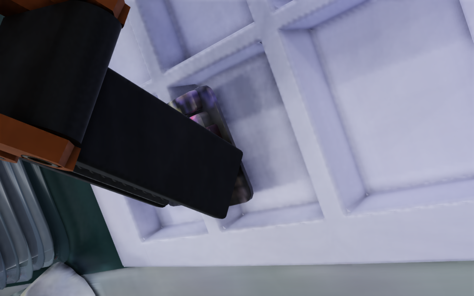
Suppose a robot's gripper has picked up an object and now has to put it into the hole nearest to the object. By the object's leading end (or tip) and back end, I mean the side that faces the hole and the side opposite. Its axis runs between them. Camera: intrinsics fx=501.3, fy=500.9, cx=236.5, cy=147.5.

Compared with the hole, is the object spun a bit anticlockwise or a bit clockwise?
anticlockwise

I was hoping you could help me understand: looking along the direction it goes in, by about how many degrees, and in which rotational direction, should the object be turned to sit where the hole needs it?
2° clockwise

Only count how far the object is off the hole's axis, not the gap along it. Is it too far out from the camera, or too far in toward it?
Too far out from the camera, 9.9 mm.

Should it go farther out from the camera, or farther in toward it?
Farther in toward the camera, 9.9 mm.
